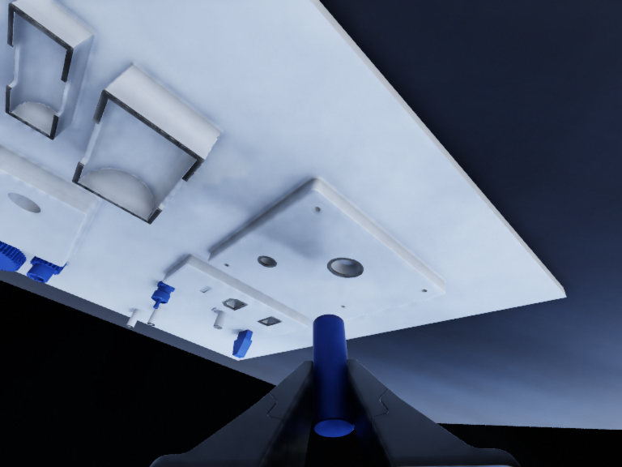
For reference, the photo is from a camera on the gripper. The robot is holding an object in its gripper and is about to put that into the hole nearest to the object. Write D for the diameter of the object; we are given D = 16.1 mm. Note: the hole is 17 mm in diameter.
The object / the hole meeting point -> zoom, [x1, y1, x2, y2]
[220, 180, 480, 440]
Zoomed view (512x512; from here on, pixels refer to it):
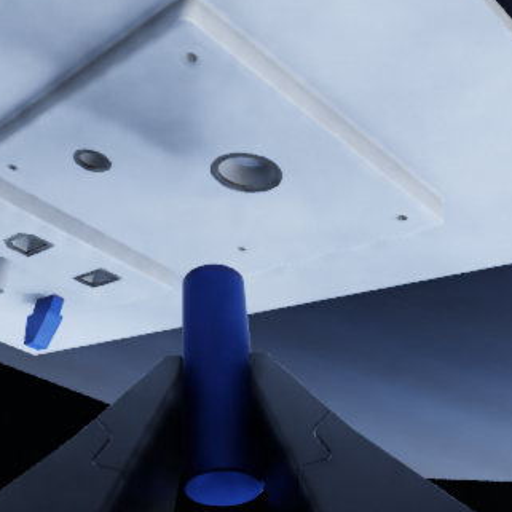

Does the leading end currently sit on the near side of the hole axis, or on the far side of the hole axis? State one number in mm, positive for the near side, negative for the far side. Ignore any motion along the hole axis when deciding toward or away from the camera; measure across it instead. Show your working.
Leading end at (213, 283), hole at (246, 173)
Gap along the axis ≈ 37.7 mm
Pushed straight in, it lands at (231, 162)
Its miss has a component of 8.8 px to the near side
Scale that way ≈ 1.8 px/mm
Offset = 8.8 / 1.8 = 4.9 mm
Final answer: 4.9

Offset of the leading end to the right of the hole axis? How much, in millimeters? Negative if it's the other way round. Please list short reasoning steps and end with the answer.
Leading end at (213, 283), hole at (246, 173)
Gap along the axis ≈ 37.7 mm
Pushed straight in, it lands at (231, 162)
Its miss has a component of 16.2 px left
Scale that way ≈ 3.36 px/mm
Offset = 16.2 / 3.36 = 4.8 mm
Final answer: -4.8

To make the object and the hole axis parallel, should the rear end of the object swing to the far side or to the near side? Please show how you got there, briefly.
If it were straight, the object would be seen about 68° from end-on
It's seen about 52° from end-on
Its rear end leans 68 - 52 = 16° to the near side, so its leading end points to the far side
Final answer: Far side

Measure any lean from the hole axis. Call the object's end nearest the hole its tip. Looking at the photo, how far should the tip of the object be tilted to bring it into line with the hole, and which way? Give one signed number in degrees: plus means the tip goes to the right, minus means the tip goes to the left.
10°

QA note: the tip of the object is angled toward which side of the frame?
Left

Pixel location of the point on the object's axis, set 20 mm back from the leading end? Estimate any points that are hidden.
(216, 352)

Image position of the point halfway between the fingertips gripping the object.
(222, 366)

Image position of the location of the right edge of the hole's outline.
(274, 177)

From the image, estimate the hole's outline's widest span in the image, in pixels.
57

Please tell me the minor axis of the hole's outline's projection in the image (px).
30

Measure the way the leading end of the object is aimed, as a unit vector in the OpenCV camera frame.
[0.00, -0.58, 0.81]

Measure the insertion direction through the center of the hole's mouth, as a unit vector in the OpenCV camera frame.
[0.18, -0.78, 0.60]

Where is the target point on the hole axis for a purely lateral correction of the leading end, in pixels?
(230, 293)
